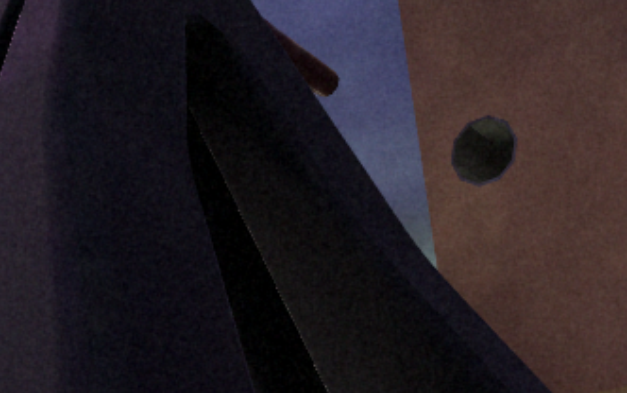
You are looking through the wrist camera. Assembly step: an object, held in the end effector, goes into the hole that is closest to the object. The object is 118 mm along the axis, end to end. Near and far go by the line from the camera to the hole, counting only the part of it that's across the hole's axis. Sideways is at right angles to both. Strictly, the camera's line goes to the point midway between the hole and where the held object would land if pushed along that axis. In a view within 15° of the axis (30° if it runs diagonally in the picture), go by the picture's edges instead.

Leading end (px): (327, 84)
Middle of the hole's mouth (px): (483, 150)
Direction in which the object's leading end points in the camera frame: [0.69, 0.44, 0.57]
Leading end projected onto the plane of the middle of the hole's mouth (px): (463, 176)
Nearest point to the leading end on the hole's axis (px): (350, 54)

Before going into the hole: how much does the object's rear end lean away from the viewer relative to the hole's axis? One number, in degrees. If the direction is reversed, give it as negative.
4

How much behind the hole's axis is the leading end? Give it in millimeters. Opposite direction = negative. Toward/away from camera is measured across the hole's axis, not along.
0.1
